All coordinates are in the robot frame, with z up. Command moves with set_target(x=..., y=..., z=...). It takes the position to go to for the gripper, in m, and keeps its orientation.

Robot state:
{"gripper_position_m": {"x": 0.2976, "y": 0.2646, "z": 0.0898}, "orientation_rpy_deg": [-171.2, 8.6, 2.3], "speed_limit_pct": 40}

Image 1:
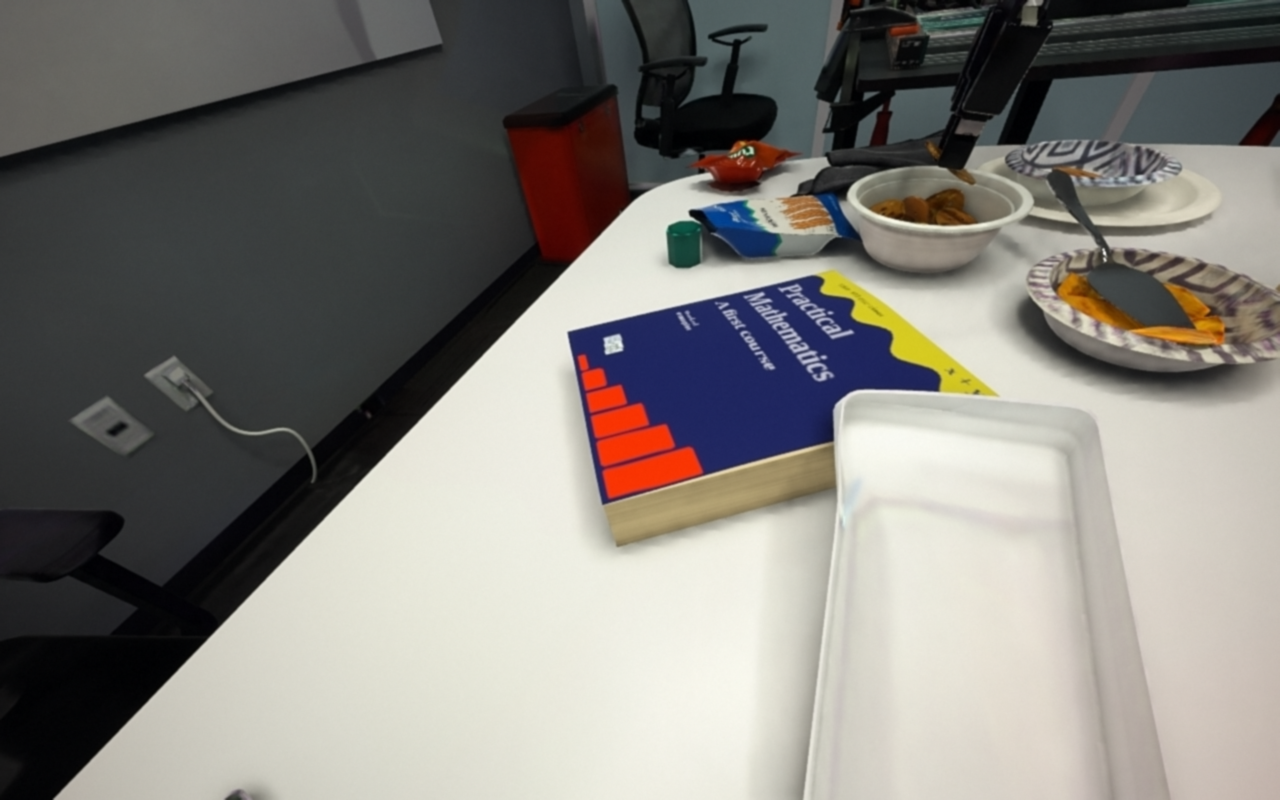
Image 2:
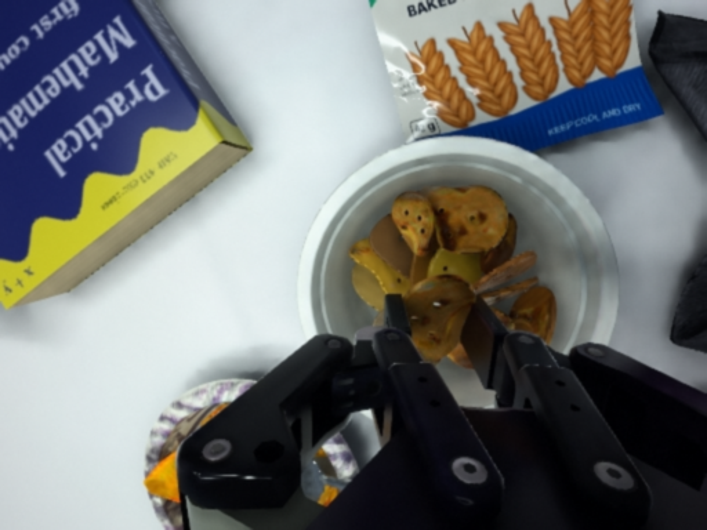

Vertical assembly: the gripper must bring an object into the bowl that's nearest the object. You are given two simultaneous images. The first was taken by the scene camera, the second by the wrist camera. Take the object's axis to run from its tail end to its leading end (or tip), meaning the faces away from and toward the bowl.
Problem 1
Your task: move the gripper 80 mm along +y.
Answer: set_target(x=0.2976, y=0.3446, z=0.0898)
